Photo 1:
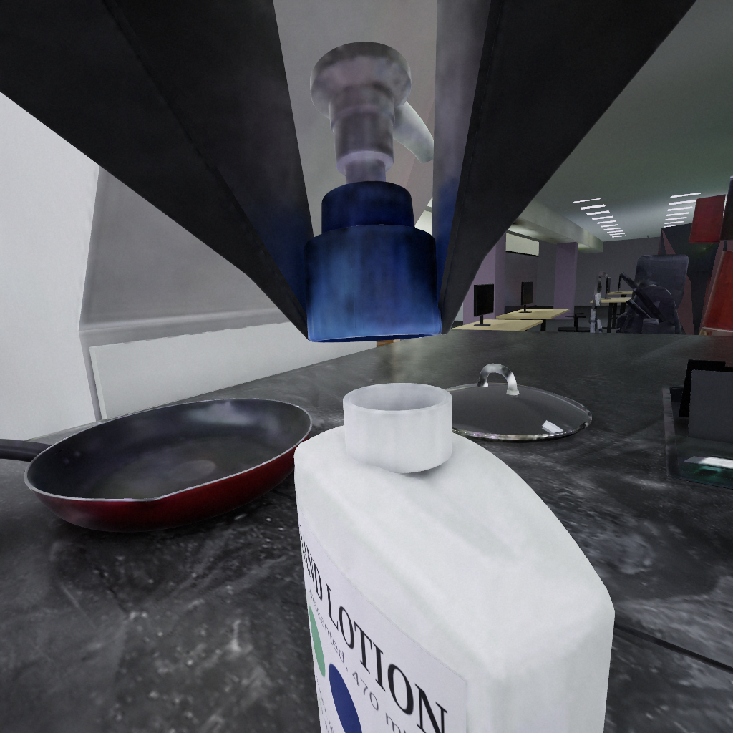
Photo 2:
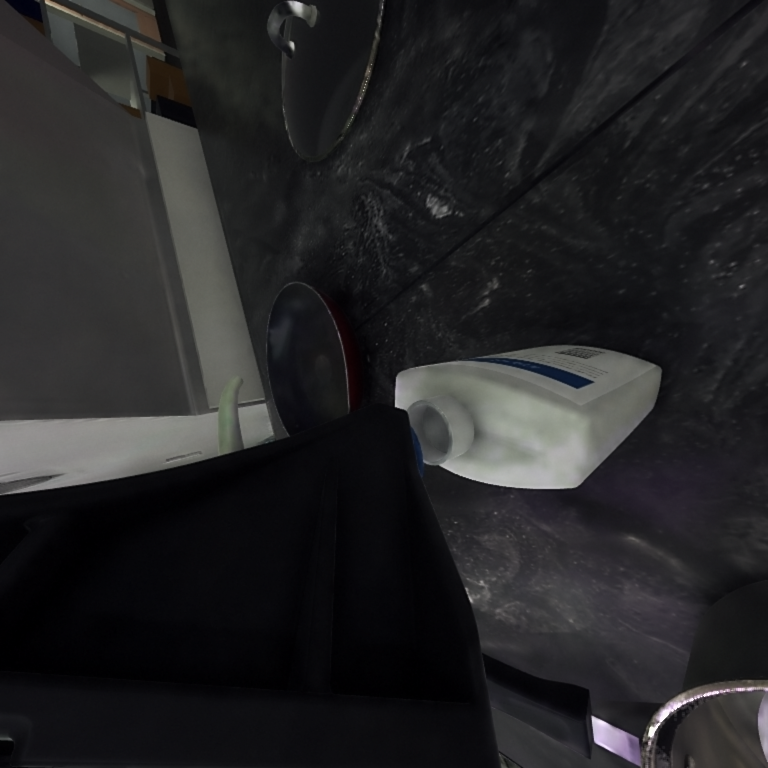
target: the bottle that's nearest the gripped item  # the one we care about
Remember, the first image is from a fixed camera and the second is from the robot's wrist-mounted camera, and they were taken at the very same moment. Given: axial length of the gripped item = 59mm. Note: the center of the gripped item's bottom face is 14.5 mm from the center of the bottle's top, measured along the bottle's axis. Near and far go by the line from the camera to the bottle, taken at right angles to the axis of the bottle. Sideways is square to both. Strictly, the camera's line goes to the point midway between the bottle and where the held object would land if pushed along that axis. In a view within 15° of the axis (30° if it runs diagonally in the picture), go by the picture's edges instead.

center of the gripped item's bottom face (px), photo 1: [375, 338]
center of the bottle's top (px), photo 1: [396, 395]
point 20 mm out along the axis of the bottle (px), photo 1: [394, 313]
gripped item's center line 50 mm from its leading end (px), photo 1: [363, 118]
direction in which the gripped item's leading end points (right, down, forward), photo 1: [0.05, 1.00, 0.03]
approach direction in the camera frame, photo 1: [0.05, 0.98, 0.20]
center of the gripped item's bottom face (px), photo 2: [399, 455]
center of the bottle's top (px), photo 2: [425, 433]
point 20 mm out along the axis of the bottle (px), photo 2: [388, 446]
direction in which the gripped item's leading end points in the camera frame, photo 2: [0.85, -0.04, 0.53]
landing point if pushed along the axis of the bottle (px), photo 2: [425, 445]
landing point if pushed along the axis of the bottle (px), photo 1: [377, 399]

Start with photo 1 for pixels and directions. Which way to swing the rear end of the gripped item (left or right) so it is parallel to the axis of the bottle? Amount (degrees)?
right, 1°

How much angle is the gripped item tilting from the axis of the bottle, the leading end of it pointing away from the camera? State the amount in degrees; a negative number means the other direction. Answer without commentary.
-10

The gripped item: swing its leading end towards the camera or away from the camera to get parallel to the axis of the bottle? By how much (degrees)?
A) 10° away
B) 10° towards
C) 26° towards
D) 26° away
A

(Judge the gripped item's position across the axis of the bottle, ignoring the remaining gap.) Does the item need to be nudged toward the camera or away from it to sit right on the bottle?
Away from it

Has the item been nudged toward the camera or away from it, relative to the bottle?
Toward it

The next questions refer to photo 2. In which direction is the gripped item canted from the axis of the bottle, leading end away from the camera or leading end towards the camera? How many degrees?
towards, 5°

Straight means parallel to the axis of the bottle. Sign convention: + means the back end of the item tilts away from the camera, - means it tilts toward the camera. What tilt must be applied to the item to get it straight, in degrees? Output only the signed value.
-5
